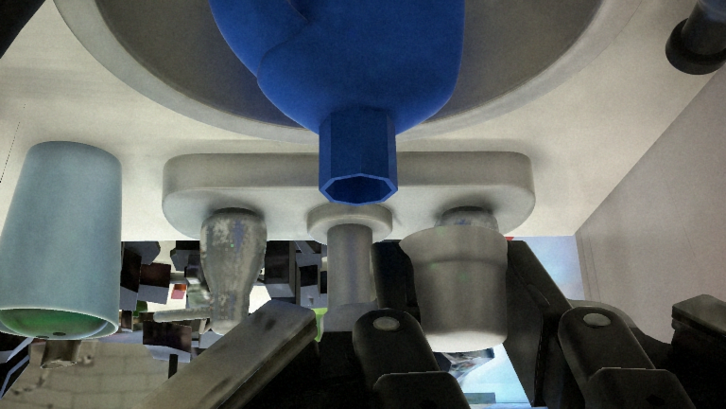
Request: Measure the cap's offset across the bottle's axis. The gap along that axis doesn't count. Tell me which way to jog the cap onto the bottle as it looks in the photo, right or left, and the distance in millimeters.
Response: Left, 22.0 millimeters

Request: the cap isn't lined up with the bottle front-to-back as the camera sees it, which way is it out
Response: forward, toward the camera

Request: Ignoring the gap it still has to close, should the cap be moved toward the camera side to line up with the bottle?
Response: No
